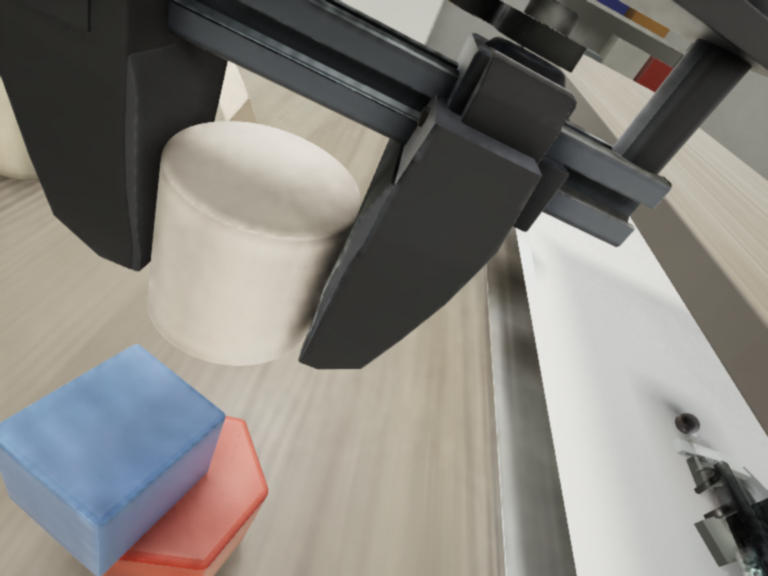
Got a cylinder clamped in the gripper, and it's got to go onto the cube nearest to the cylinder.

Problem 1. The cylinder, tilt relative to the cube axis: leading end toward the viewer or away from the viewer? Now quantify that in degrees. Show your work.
Leading end at (235, 301)
20 mm back along its center line: (257, 220)
If it were straight, that would be at (257, 219)
The difference has a component of 1.2 px toward the viewer
At about 3.72 px/mm, that's 1.2 / 3.72 = 0.3 mm
Its upper end leans asin(0.3 / 20) = 1° that way, so its leading end points away from the viewer
So: away, 1 degree
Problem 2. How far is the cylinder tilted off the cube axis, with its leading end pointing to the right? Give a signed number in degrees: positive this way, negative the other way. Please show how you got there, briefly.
Leading end at (235, 301)
20 mm back along its center line: (257, 220)
If it were straight, that would be at (257, 219)
The difference has a component of 0.2 px to the left
At about 6.42 px/mm, that's 0.2 / 6.42 = 0.0 mm
Its upper end leans asin(0.0 / 20) = 0° that way
So: 0
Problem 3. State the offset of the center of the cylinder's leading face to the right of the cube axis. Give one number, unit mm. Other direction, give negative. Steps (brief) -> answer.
Leading end at (235, 301), cube at (119, 420)
Gap along the axis ≈ 28.5 mm
Pushed straight on, it lands at (213, 385)
Its miss has a component of 87.5 px to the right
Scale that way ≈ 5.12 px/mm
Offset = 87.5 / 5.12 = 17.1 mm
So: 17.1
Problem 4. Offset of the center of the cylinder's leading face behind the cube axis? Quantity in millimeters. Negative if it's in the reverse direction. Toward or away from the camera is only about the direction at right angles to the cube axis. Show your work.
Leading end at (235, 301), cube at (119, 420)
Gap along the axis ≈ 28.5 mm
Pushed straight on, it lands at (213, 385)
Its miss has a component of 39.3 px away from the viewer
Scale that way ≈ 4.17 px/mm
Offset = 39.3 / 4.17 = 9.4 mm
So: 9.4
